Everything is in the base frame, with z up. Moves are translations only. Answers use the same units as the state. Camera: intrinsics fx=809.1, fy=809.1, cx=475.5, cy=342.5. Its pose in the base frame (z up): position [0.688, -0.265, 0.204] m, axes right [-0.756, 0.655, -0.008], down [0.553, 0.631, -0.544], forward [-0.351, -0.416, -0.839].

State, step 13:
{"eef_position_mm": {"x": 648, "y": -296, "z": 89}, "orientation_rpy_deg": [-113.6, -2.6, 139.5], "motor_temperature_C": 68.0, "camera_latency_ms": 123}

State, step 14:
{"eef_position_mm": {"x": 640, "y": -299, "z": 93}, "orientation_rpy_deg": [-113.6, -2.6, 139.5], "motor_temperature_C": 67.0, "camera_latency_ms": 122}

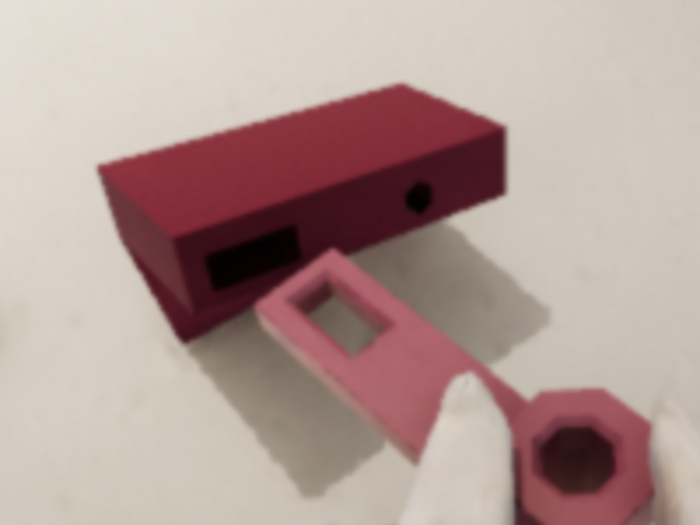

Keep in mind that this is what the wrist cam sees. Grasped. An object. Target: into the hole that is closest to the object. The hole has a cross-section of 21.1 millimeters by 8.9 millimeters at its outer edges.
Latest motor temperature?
67.0 C

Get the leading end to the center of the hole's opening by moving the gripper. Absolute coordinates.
{"x": 641, "y": -316, "z": 87}

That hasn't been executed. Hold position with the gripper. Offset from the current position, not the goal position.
{"x": 0, "y": 0, "z": 0}

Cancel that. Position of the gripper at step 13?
{"x": 648, "y": -296, "z": 89}
